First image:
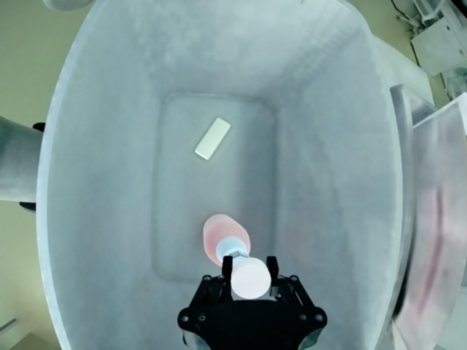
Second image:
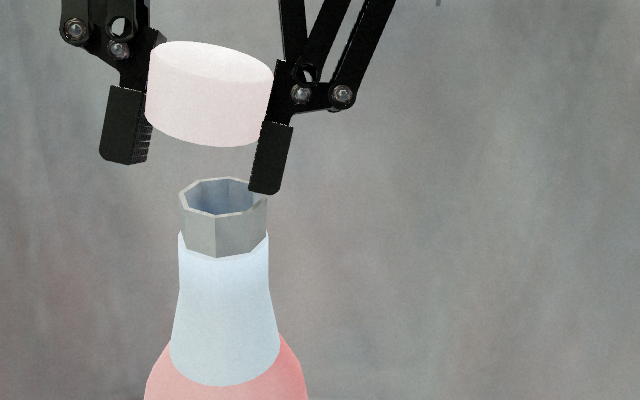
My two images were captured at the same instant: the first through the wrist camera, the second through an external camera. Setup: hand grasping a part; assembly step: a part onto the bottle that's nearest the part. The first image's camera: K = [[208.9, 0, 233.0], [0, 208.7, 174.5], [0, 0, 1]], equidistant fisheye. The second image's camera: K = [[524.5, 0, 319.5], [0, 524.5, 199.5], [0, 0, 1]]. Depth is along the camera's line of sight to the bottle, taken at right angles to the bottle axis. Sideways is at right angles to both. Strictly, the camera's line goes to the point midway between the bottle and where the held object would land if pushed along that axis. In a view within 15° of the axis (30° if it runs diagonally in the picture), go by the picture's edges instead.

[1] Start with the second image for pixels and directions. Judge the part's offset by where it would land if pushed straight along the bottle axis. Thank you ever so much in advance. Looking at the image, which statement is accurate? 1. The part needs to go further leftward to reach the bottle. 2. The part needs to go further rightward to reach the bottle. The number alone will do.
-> 2

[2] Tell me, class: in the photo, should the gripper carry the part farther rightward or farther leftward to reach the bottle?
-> It should carry it farther rightward.

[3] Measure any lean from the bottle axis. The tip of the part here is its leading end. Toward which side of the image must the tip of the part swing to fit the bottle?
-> Right

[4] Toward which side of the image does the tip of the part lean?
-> Left

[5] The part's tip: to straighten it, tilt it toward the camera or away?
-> Toward, by 2°.

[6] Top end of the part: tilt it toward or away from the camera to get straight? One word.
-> away

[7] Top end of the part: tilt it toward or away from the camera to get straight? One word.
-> away
